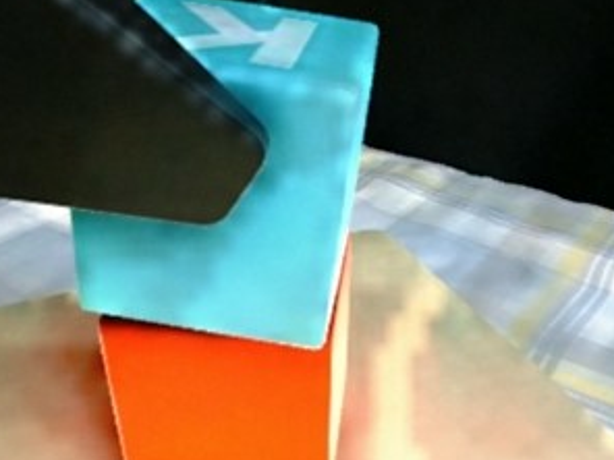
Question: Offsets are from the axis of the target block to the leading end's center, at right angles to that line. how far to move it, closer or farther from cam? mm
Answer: farther, 3 mm
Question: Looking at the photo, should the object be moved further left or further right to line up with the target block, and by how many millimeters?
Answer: Further right, 1 mm
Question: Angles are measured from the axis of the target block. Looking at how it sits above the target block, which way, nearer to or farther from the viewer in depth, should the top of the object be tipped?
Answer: Away from the viewer
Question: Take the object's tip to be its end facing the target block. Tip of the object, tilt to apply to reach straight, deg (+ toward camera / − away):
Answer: 1.6°
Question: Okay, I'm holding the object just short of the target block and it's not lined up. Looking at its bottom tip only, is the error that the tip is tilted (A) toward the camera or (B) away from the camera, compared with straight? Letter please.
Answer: B
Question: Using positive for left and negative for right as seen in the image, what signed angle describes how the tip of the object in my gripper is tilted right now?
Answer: 5.6°
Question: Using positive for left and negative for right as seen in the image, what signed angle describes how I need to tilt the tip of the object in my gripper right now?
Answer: -5.6°
